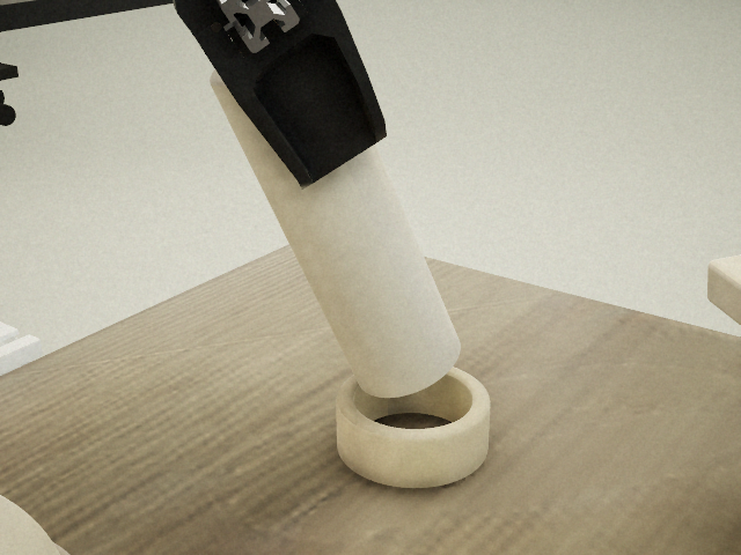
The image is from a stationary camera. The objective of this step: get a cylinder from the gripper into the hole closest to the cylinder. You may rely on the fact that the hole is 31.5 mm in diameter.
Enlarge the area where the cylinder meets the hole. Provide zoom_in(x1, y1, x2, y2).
zoom_in(190, 40, 590, 440)
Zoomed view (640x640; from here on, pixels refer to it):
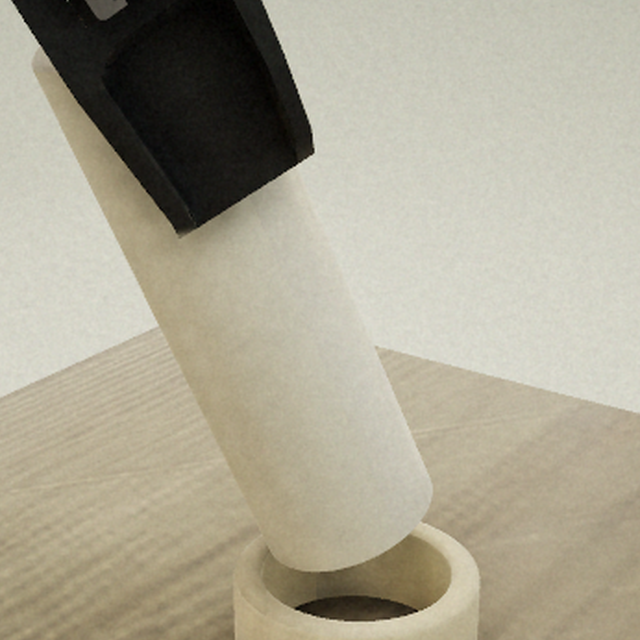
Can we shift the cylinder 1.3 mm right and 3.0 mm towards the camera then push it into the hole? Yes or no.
No. Swing the cylinder's tail end 21° right and 7° away from the camera, pivoting on its lower end. Then make that move, and slide it straight in.
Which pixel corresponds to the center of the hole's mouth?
(356,567)
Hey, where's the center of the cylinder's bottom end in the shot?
(349,513)
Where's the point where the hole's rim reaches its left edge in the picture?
(259,565)
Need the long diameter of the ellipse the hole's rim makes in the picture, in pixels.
193 px
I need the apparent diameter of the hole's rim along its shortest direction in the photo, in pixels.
97 px
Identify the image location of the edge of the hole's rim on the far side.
(357,520)
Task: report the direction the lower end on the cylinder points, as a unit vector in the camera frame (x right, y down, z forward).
[0.36, 0.81, 0.47]
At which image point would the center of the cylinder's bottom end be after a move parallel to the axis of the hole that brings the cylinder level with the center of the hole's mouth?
(348,558)
